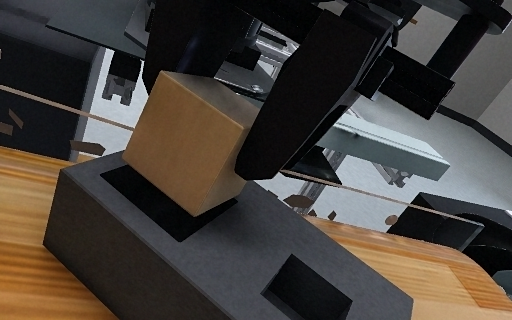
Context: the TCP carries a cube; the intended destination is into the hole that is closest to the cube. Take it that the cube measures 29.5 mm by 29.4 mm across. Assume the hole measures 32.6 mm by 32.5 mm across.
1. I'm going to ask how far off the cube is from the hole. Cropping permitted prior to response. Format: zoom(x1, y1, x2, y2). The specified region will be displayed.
zoom(30, 10, 340, 320)
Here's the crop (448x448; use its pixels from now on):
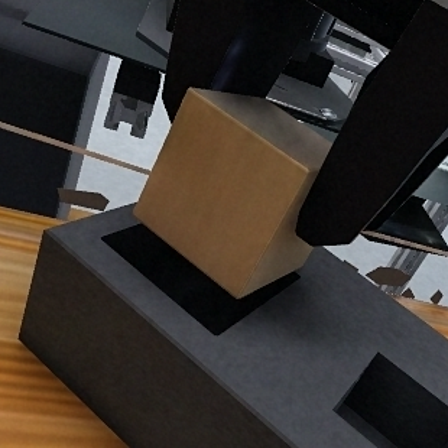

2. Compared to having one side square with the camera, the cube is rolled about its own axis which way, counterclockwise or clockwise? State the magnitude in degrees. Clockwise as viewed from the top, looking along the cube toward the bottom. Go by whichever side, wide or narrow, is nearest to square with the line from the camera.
clockwise, 24.2 deg

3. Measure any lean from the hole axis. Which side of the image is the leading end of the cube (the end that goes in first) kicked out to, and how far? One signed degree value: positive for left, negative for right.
3.5°

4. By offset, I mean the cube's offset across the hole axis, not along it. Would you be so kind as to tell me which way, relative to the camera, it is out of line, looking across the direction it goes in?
Away from the camera

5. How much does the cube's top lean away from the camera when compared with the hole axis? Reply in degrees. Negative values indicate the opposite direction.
7.7

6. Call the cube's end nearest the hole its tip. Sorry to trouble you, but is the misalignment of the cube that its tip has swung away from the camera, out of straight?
No

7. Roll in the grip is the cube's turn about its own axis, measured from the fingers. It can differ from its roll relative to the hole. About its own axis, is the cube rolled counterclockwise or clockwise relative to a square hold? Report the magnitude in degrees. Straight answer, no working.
counterclockwise, 0.6 deg
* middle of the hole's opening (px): (208, 259)
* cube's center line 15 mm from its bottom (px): (252, 187)
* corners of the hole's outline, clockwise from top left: (99, 237), (203, 201), (301, 277), (216, 337)
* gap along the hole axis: 3.4 mm
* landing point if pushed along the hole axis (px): (218, 255)
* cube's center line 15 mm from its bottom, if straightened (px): (246, 189)
